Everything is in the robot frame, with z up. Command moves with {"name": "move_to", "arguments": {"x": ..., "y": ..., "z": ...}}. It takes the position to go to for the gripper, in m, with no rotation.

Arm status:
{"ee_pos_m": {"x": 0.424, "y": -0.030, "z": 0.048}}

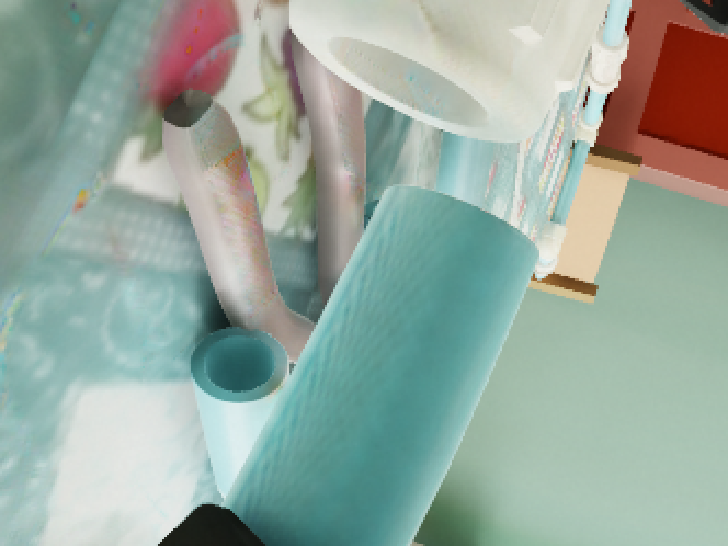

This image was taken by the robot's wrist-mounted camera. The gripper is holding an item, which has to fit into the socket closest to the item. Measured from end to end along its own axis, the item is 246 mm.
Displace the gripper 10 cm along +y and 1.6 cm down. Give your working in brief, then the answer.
Now at {"x": 0.424, "y": -0.030, "z": 0.048}
Move by {"x": 0.000, "y": 0.100, "z": -0.016}
x: 0.424 + 0.000 = 0.424
y: -0.030 + 0.100 = 0.070
z: 0.048 - 0.016 = 0.032
Answer: {"name": "move_to", "arguments": {"x": 0.424, "y": 0.070, "z": 0.032}}
